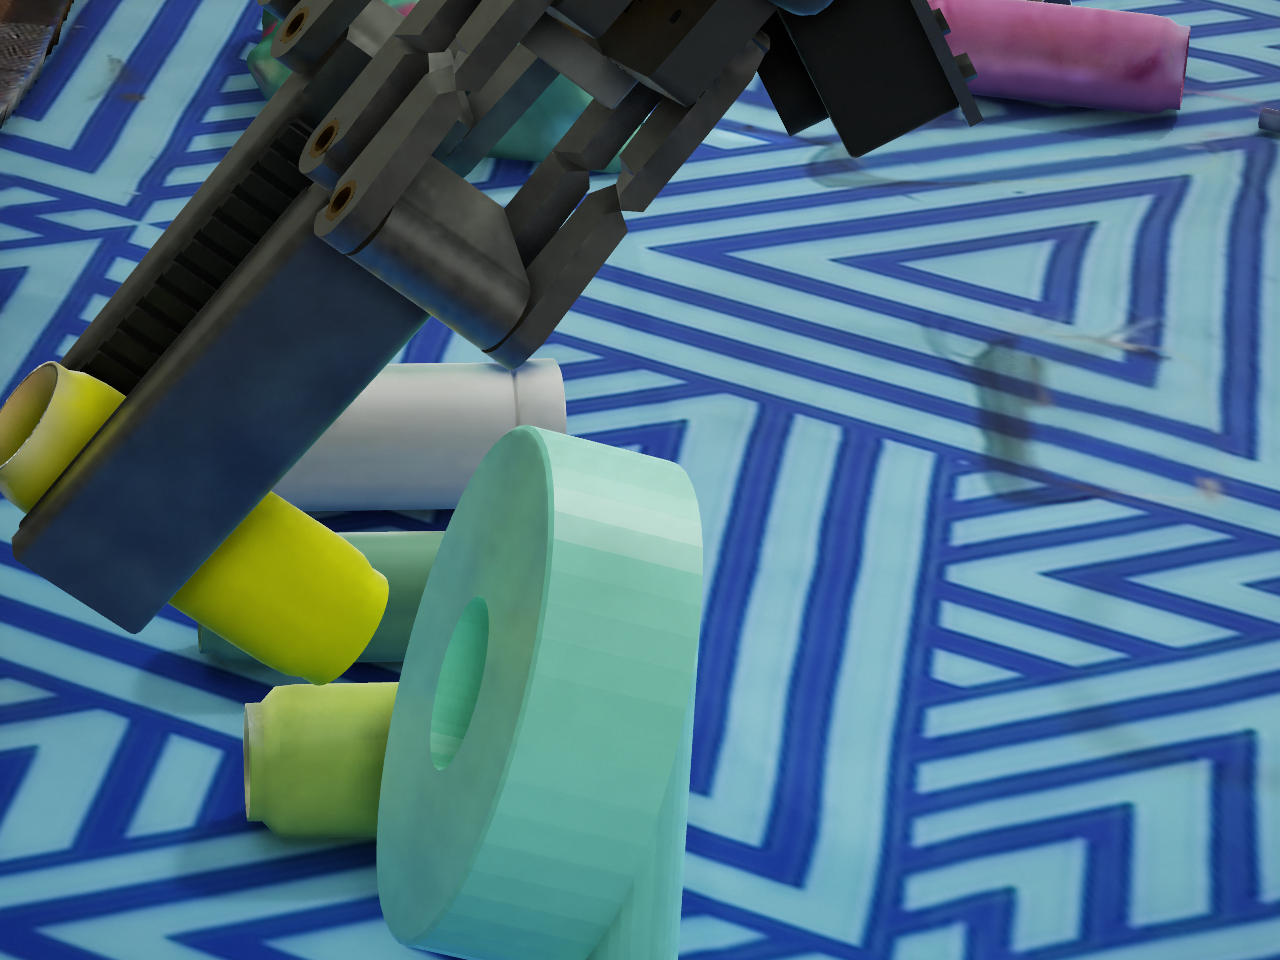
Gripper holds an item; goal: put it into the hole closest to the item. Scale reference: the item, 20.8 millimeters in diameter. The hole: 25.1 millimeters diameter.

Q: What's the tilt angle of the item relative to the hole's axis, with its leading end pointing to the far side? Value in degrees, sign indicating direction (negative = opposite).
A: 11

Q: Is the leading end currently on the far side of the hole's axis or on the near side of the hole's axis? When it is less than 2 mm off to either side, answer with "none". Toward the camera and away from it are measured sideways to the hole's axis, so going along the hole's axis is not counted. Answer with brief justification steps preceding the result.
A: Leading end at [347, 629], hole at [459, 682]
Gap along the axis ≈ 16.4 mm
Pushed straight in, it lands at [457, 655]
Its miss has a component of 7.6 px to the far side
Scale that way ≈ 1.68 px/mm
Offset = 7.6 / 1.68 = 4.5 mm
Answer: far side

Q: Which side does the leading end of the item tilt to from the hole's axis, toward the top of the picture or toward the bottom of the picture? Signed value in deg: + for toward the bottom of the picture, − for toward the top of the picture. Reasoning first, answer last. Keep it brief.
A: Leading end at [347, 629]
50 mm back along its center line: [61, 445]
If it were straight, that would be at [2, 546]
The difference has a component of 111.2 px toward the top of the picture
At about 7.31 px/mm, that's 111.2 / 7.31 = 15.2 mm
Its back end leans asin(15.2 / 50) = 18° that way, so its leading end points toward the bottom of the picture
Answer: 18

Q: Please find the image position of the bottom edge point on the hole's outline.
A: [438, 770]

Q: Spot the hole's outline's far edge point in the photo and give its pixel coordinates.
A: [438, 677]

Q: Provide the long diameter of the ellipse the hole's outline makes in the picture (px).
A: 179 px

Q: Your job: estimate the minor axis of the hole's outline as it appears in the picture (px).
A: 42 px

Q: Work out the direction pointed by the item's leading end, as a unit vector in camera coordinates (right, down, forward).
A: [0.75, 0.51, 0.41]
